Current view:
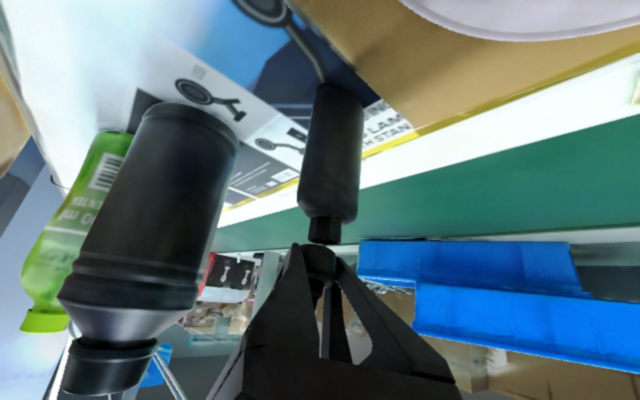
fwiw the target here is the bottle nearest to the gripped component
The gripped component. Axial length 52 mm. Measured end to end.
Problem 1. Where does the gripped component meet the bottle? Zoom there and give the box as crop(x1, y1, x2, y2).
crop(250, 220, 350, 320)
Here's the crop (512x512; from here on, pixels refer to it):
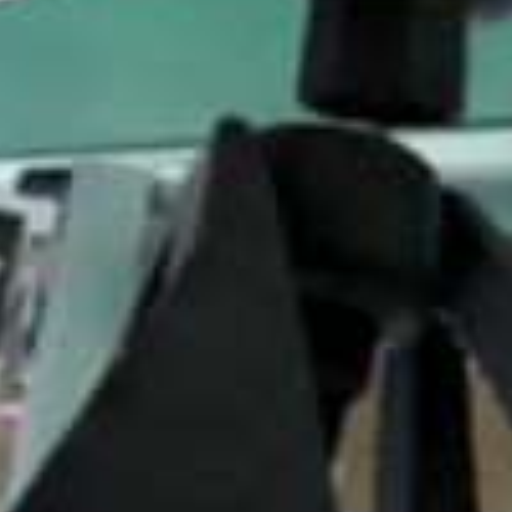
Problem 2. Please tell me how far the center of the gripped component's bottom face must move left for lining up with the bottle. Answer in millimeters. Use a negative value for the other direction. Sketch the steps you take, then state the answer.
Leading end at [330, 177], bottle at [380, 113]
Gap along the axis ≈ 8.4 mm
Pushed straight on, it lands at [339, 107]
Its miss has a component of 41.2 px left
Scale that way ≈ 8.3 px/mm
Offset = 41.2 / 8.3 = 5.0 mm
=> -5.0
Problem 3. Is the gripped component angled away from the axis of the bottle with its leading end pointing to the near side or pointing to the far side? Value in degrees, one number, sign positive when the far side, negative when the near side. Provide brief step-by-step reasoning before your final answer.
If it were straight, the gripped component would be seen about 82° from end-on
It's seen about 62° from end-on
Its rear end leans 82 - 62 = 20° to the near side, so its leading end points to the far side
=> 20
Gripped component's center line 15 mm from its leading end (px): [314, 300]
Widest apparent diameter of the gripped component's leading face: 221 px
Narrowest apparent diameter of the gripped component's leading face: 106 px
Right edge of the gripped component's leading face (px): [440, 191]
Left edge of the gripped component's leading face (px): [220, 164]
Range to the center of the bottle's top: 15.2 cm
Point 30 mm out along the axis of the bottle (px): [347, 378]
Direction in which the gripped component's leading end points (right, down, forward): [0.10, -0.75, 0.65]
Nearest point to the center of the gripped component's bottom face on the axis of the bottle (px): [371, 184]
